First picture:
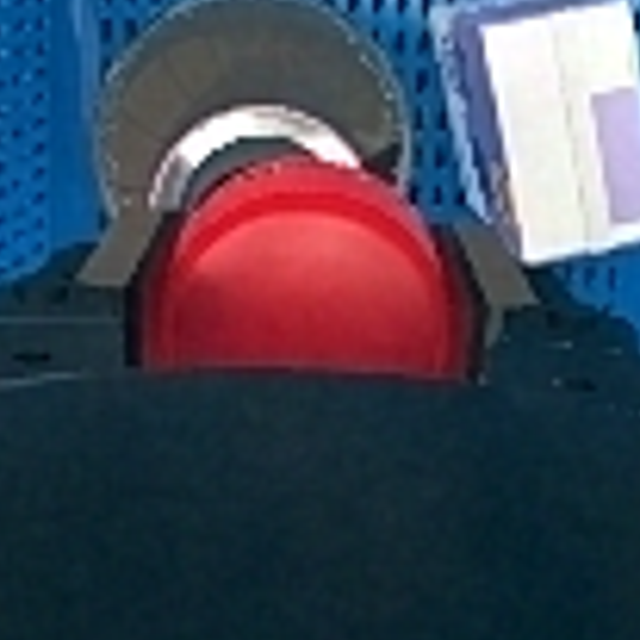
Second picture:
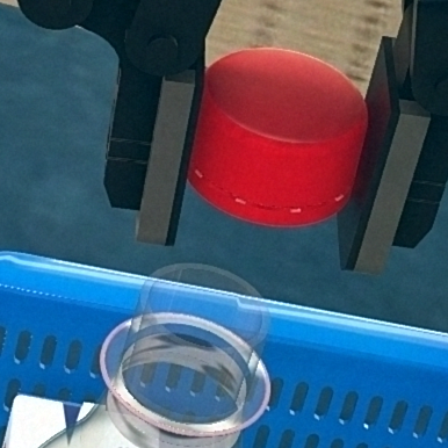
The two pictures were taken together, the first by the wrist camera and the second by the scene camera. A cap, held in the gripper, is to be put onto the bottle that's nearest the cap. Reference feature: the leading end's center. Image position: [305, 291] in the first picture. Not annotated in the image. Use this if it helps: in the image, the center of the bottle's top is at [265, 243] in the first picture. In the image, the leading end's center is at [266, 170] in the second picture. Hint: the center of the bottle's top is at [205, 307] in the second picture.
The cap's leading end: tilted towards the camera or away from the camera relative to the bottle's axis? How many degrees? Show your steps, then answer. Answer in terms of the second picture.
If it were straight, the cap would be seen about 55° from end-on
It's seen about 53° from end-on
Its tail end leans 55 - 53 = 2° towards the camera, so its leading end points away from the camera
Final answer: Away, 2 deg
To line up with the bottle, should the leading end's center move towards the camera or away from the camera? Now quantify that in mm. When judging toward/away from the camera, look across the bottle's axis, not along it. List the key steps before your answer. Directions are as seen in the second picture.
The second picture: leading end at [266, 170], bottle at [205, 307]
The first picture: leading end at [305, 291], bottle at [265, 243]
Let g be the gap along the axis, d the offset away from the second picture's camera, and s the offset to the right in the second picture
s ≈ 3.1 mm
In the second picture it looks 26.2 mm out along the axis: 0.77 g + 0.64 d = 26.2
In the first picture it looks 5.9 mm out along the axis: 0.22 g - 0.91 d + 0.34 s = 5.9
Solving: g = 32.0 mm, d = 2.4 mm
Final answer: Towards, 2.4 mm
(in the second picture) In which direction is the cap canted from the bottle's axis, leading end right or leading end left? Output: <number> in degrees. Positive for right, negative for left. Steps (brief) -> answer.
Leading end at [266, 170]
10 mm back along its center line: [277, 125]
If it were straight, that would be at [280, 125]
The difference has a component of 2.8 px left
At about 5.79 px/mm, that's 2.8 / 5.79 = 0.5 mm
Its tail end leans asin(0.5 / 10) = 3° that way, so its leading end points right
Final answer: 3
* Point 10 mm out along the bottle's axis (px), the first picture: [267, 260]
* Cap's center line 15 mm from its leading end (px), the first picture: [305, 333]
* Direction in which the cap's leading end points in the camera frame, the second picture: [-0.14, 0.79, 0.60]
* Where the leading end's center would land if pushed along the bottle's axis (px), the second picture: [224, 304]
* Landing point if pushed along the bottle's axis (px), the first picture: [292, 230]
